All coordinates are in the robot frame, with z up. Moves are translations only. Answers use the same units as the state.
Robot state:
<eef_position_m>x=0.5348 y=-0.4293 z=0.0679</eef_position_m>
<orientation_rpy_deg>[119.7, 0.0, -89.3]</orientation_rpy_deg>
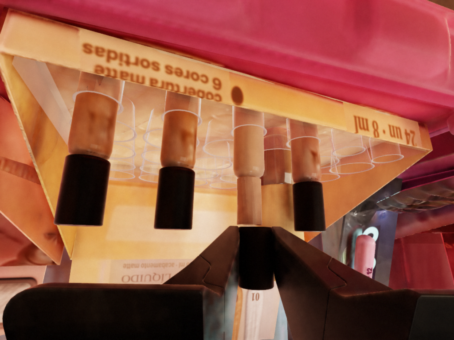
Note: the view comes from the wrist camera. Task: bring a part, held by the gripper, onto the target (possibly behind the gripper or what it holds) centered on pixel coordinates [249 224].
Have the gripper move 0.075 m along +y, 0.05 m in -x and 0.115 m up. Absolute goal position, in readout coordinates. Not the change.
x=0.4848 y=-0.3543 z=0.1829
